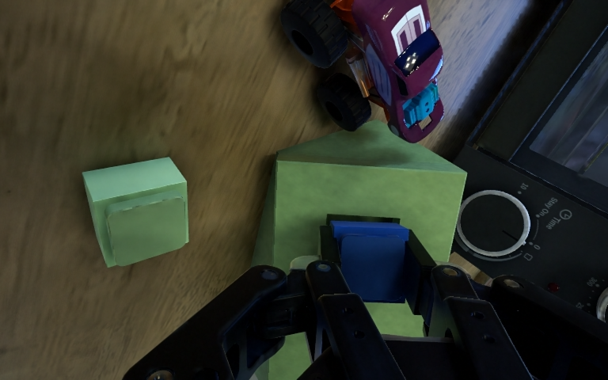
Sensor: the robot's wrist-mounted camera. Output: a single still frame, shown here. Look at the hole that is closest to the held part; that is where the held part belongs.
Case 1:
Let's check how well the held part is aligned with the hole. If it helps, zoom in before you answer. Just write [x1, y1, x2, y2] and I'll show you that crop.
[290, 160, 450, 320]
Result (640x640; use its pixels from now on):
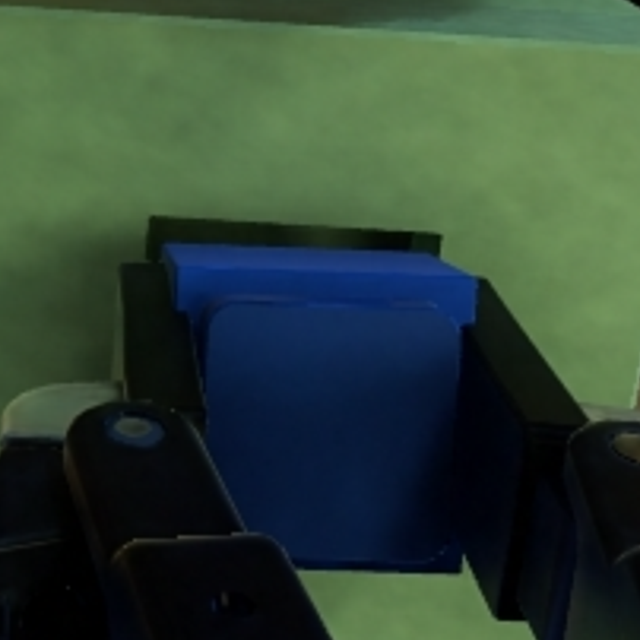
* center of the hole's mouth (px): (279, 357)
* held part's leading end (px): (288, 381)
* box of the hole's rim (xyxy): [125, 215, 443, 491]
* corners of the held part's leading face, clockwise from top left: (160, 242), (428, 252), (415, 518), (149, 509)
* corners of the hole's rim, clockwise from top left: (148, 215), (443, 233), (401, 491), (125, 475)
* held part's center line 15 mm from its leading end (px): (312, 411)
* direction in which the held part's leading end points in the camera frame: [-0.01, -0.04, 1.00]
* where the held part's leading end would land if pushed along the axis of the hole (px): (280, 356)

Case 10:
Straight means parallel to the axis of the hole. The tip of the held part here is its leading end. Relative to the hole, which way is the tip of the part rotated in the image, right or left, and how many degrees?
Left, 6 degrees

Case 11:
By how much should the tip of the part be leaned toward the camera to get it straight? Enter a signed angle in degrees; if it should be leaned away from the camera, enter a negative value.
15°

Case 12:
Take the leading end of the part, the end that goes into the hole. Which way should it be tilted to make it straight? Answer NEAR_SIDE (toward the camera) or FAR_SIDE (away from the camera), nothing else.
NEAR_SIDE

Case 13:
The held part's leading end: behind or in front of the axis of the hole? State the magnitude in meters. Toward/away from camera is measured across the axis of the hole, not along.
0.000 m

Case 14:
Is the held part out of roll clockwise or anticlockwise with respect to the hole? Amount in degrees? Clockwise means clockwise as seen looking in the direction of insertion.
1 deg anticlockwise
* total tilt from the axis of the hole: 16 deg
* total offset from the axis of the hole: 0.000 m
